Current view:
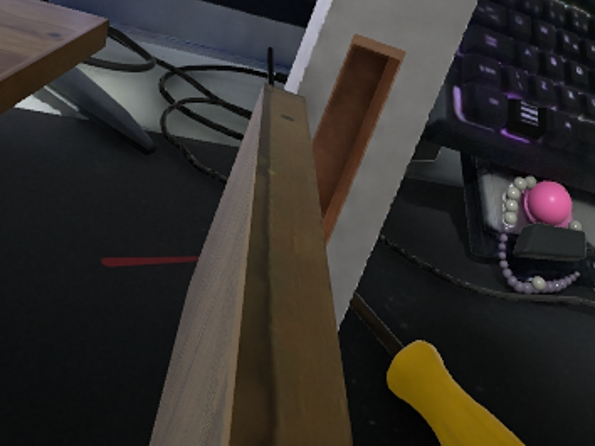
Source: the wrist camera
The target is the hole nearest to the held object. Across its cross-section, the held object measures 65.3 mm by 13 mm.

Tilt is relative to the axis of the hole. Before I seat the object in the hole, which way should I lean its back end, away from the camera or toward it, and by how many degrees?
Away from the camera, by 8 degrees.

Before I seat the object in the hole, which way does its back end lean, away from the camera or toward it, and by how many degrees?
Toward the camera, by 8 degrees.

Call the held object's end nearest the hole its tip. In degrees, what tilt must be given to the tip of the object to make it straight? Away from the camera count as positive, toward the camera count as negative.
-8°

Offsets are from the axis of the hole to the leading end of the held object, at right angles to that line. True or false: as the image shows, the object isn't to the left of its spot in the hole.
False

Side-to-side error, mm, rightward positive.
-26.6 mm

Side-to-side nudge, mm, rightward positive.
26.6 mm

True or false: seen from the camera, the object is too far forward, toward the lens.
False

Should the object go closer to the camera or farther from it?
Closer

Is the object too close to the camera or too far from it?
Too far

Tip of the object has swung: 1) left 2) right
1

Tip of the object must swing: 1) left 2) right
2
